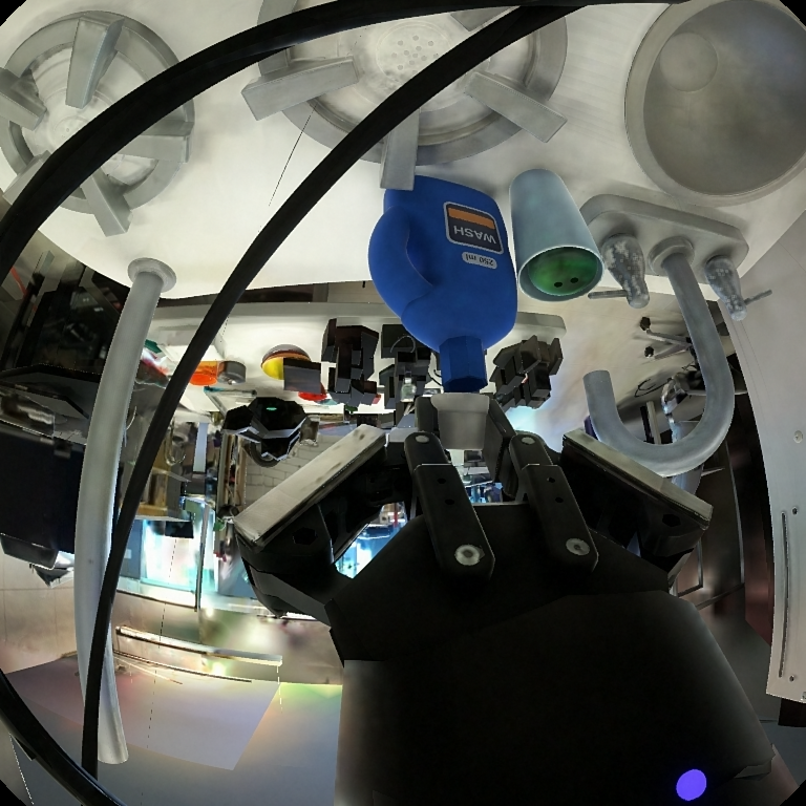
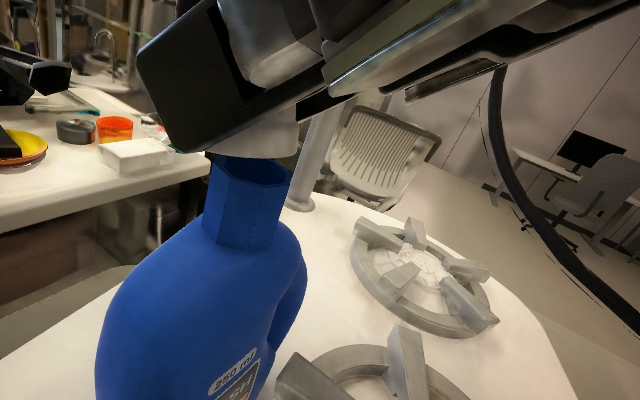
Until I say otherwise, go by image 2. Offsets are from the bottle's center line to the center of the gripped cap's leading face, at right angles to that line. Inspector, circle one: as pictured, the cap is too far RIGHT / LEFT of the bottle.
Left

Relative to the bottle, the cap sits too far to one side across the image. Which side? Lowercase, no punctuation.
left

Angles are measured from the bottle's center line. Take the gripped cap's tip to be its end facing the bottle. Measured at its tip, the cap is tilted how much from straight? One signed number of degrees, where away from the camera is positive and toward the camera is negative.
-9.3°

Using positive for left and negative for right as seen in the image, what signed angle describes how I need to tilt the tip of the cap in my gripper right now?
10.9°

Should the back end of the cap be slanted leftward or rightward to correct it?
It should be slanted rightward.

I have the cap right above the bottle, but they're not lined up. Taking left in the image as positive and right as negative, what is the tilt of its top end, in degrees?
10.9°

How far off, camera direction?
3.6 mm too far from the camera.
